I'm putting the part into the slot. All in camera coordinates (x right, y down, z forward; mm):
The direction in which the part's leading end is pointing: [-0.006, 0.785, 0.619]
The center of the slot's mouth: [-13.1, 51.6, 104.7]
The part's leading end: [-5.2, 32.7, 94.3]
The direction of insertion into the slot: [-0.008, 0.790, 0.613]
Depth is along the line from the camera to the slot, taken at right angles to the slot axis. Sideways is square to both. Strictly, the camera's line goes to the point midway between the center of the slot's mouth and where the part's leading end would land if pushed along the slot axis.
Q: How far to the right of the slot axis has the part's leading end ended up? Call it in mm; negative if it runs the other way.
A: 8
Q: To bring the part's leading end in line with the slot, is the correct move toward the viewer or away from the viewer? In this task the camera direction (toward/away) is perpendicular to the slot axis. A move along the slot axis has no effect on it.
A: Toward
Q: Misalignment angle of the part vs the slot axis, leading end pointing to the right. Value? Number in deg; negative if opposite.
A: 0.2
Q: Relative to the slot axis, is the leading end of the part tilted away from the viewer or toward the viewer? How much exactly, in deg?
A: 0.4 deg away
